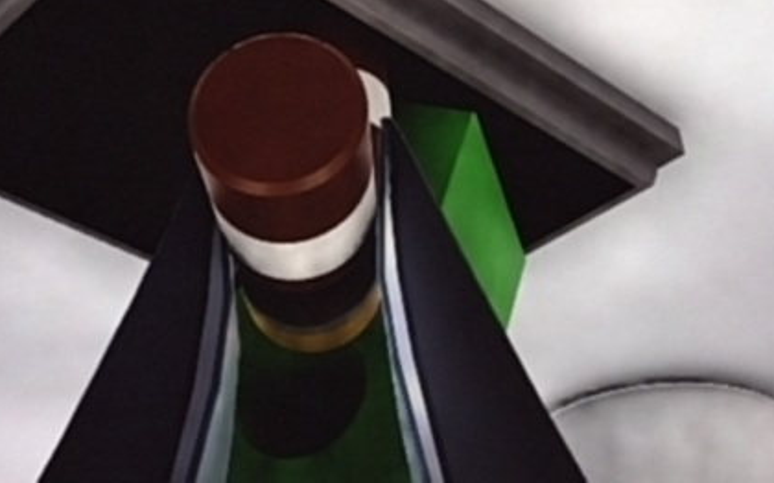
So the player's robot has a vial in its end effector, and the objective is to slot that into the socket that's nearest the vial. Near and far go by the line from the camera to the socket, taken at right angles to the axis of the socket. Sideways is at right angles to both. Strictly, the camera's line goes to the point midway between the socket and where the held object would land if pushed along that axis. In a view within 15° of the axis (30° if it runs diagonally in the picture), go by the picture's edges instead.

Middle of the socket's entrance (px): [296, 383]
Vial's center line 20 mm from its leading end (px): [298, 211]
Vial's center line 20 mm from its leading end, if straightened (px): [257, 186]
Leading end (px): [313, 282]
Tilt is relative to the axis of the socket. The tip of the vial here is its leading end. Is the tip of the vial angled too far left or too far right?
Too far left
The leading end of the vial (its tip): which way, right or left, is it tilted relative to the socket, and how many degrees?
Left, 6°
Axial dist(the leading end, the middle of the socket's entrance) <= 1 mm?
No
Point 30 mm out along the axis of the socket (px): [216, 265]
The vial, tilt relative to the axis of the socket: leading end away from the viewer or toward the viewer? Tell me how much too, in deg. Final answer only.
15 deg away
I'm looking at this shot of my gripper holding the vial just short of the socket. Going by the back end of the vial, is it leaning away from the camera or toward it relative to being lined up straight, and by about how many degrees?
Toward the camera, 15°
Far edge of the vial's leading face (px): [279, 226]
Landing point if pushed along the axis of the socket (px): [366, 373]
